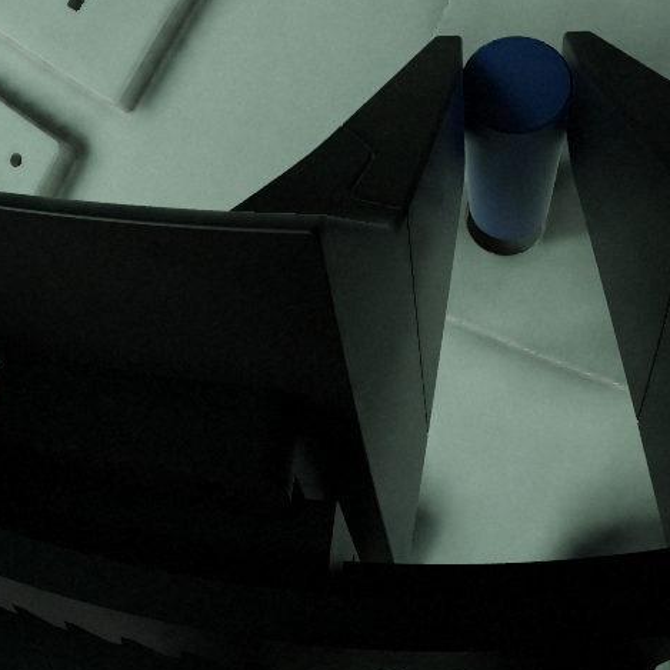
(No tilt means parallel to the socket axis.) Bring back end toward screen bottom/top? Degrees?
Toward screen bottom, 12°
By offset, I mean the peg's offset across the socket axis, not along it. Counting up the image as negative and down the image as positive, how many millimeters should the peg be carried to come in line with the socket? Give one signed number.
+1.5 mm
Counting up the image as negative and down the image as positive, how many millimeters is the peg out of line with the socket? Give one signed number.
-1.5 mm
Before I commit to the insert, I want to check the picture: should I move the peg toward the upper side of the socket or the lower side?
Move it toward the lower side in the picture.
